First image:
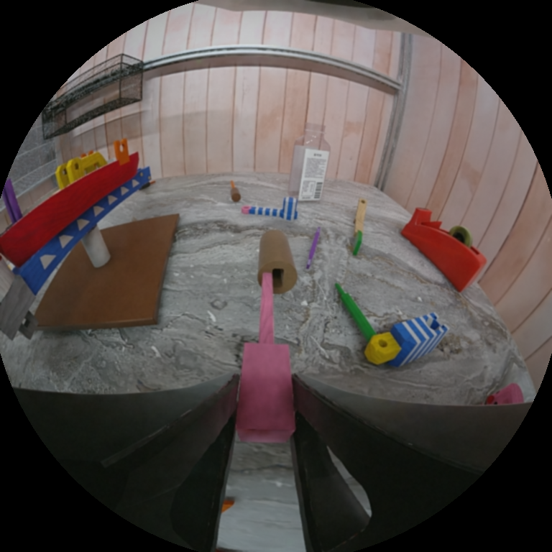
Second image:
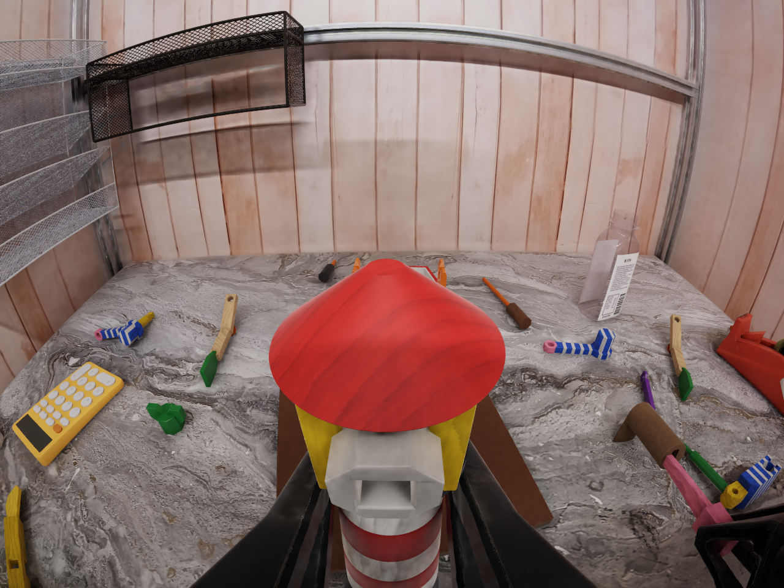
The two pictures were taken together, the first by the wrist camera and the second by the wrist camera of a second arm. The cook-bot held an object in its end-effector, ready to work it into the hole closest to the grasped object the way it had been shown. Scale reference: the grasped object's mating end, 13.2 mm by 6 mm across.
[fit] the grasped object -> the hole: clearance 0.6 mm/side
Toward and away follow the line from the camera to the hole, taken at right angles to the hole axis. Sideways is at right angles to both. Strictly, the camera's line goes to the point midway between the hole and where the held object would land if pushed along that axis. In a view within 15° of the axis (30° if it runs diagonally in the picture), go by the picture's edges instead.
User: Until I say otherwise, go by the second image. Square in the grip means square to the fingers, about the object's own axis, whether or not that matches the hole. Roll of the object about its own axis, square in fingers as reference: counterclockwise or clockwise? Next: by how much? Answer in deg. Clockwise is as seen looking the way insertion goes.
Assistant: 0°
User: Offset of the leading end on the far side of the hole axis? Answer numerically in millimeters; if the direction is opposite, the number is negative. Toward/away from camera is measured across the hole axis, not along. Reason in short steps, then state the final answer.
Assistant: The second image: leading end at [667, 459], hole at [673, 456]
The first image: leading end at [267, 278], hole at [277, 278]
Let g be the gap along the axis, d the offset away from the second image's camera, and s the offset downward in the second image
s ≈ 4.7 mm
In the second image it looks -2.1 mm out along the axis: 0.87 g + 0.5 d = -2.1
In the first image it looks -6.7 mm across the axis (right is positive): 0.64 d - 0.77 s = -6.7
Solving: g = 0.4 mm, d = -4.8 mm
Answer: -4.8
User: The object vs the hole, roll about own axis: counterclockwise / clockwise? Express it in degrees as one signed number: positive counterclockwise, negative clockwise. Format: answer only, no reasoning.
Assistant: -2
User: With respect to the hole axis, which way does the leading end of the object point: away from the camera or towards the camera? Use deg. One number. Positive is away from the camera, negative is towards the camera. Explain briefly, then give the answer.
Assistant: Leading end at [667, 459]
50 mm back along its center line: [699, 504]
If it were straight, that would be at [699, 504]
The difference has a component of 0.7 px towards the camera
At about 0.48 px/mm, that's 0.7 / 0.48 = 1.5 mm
Its tail end leans asin(1.5 / 50) = 2° that way, so its leading end points away from the camera
Answer: 2
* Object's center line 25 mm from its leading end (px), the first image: [266, 303]
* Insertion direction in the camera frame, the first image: [-0.05, -0.52, 0.85]
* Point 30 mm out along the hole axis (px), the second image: [692, 482]
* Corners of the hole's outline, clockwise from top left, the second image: [673, 450], [679, 448], [672, 463], [666, 464]
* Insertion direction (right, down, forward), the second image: [0.03, -0.31, 0.95]
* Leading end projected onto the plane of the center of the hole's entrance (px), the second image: [666, 458]
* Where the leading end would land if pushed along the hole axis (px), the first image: [267, 278]
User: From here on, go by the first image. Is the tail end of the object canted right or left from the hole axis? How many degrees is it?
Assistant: 1° left
